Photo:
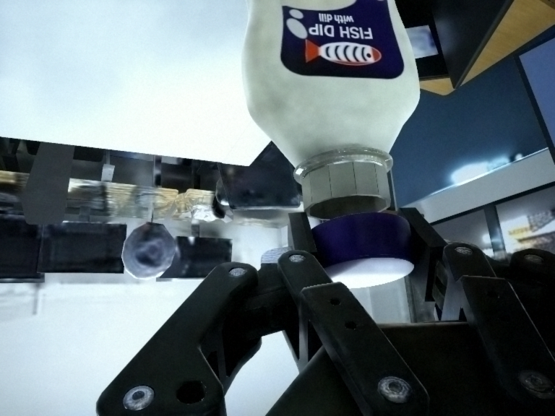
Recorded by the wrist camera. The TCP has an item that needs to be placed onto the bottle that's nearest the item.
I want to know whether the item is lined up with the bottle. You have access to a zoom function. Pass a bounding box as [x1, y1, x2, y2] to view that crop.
[270, 160, 430, 320]
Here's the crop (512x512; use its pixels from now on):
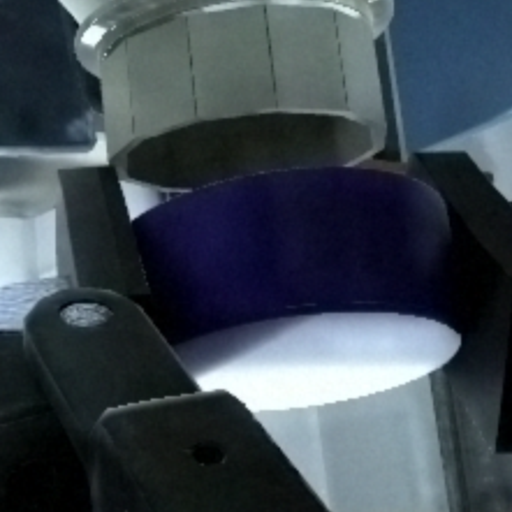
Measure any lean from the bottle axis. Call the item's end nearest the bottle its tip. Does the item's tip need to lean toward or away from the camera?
It needs to lean toward the camera.
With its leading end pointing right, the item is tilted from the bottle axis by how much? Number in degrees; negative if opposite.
-1
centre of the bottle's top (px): (247, 155)
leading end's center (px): (274, 234)
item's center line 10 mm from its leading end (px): (285, 311)
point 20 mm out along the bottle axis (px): (265, 311)
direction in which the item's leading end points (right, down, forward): [-0.05, -0.89, 0.44]
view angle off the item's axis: 68°
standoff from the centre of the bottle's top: 10.8 mm
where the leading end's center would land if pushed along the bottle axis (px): (264, 151)
